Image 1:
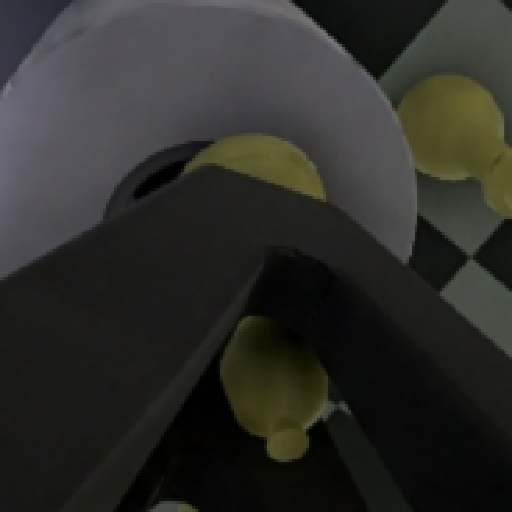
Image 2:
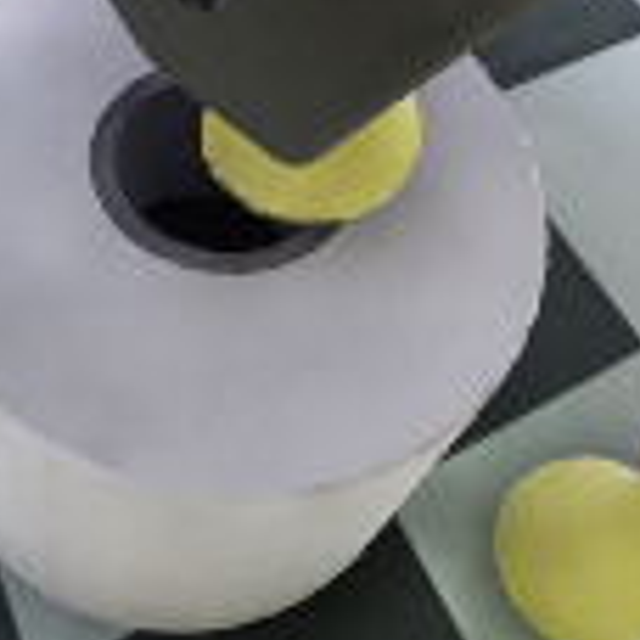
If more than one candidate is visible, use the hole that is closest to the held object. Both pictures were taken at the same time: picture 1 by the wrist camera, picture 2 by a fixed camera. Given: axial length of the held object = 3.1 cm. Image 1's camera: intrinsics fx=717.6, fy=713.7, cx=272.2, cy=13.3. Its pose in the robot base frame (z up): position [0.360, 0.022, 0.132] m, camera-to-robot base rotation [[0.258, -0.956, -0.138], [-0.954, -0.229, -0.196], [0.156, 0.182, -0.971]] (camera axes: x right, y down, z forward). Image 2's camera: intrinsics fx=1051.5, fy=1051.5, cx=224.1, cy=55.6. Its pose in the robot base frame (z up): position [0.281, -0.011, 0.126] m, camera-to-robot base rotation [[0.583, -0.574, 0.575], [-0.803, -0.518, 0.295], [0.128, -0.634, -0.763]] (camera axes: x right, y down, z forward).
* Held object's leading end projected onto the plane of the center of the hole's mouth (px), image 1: [244, 194]
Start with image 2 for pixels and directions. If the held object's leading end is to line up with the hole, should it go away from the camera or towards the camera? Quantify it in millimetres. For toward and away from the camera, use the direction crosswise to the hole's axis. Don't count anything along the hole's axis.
3.1 mm towards
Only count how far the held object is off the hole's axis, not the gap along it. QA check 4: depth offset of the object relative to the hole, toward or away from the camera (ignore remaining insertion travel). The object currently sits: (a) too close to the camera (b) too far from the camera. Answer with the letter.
b
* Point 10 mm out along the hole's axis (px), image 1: [202, 276]
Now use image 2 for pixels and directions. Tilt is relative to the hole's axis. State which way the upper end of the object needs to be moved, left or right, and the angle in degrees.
Right, 4 degrees
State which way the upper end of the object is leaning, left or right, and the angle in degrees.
Left, 4 degrees
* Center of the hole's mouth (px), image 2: [226, 158]
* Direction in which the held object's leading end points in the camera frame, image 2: [-0.03, 0.59, 0.81]
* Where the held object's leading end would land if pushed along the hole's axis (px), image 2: [305, 147]
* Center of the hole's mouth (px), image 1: [196, 228]
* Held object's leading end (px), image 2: [308, 137]
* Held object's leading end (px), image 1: [246, 200]
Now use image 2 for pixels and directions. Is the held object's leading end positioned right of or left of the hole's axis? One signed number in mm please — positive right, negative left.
5.8
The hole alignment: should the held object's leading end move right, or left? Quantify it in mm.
5.8 mm left
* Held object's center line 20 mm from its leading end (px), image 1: [258, 326]
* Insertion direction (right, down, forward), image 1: [-0.16, -0.18, 0.97]
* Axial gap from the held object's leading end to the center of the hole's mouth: 1.5 mm
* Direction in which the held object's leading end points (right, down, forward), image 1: [-0.09, -0.28, 0.96]
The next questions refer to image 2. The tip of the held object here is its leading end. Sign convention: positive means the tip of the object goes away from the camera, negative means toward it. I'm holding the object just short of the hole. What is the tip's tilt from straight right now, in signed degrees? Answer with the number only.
5
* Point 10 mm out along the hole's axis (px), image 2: [244, 79]
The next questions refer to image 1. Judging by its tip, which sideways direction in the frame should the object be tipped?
Left
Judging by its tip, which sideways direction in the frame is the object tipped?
Right
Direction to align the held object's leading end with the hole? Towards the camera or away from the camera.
Away
